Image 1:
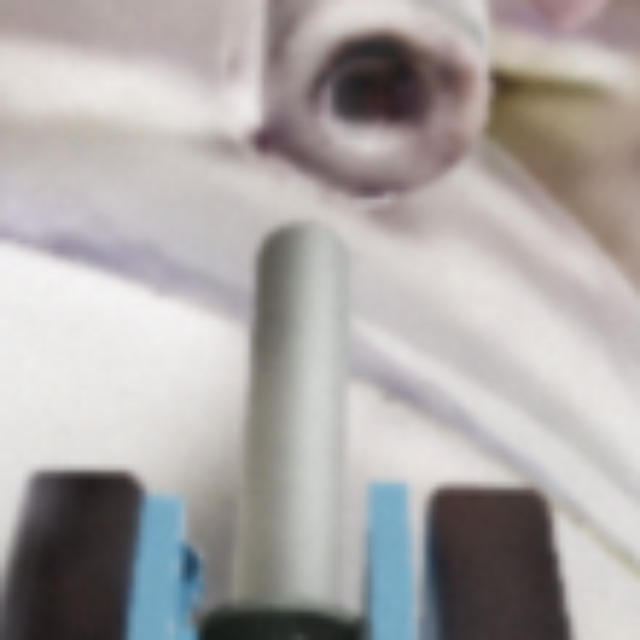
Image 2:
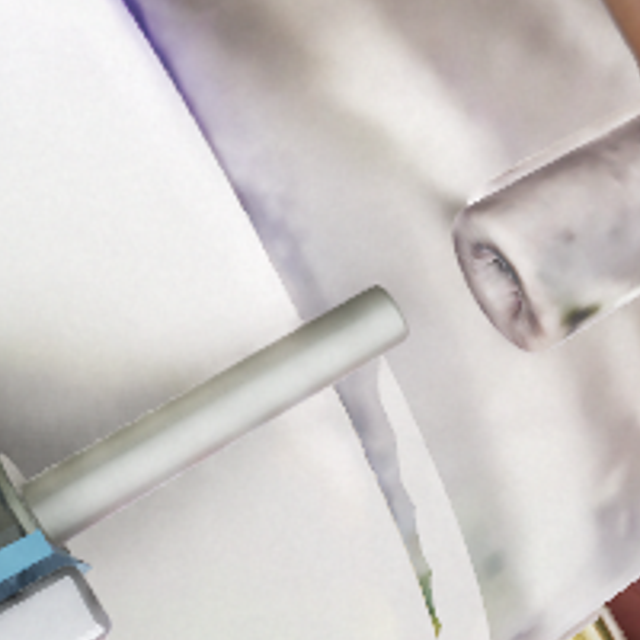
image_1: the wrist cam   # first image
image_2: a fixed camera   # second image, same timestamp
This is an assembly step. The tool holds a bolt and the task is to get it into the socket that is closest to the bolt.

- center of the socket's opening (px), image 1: [373, 103]
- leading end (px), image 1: [304, 253]
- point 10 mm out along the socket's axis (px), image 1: [370, 190]
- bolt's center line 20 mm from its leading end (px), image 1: [293, 482]
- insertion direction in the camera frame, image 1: [0.05, -0.49, 0.87]
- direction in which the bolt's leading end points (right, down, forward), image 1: [0.04, -0.58, 0.81]
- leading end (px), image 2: [395, 309]
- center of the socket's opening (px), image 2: [497, 284]
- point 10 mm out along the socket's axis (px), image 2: [401, 336]
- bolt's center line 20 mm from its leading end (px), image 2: [195, 425]
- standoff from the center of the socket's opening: 7 mm
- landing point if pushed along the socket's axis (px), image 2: [459, 275]
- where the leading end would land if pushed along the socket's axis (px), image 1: [308, 190]

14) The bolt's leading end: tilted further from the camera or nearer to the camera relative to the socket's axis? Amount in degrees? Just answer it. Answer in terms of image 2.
nearer, 6°

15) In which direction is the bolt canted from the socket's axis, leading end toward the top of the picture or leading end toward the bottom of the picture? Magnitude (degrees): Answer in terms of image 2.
up, 2°

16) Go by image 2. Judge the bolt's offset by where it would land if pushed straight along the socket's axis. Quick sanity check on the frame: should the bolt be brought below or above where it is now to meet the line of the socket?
Below

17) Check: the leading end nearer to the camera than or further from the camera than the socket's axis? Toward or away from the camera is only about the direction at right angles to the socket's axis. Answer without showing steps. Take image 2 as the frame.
further

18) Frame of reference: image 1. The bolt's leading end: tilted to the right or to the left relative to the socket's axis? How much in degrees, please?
left, 1°
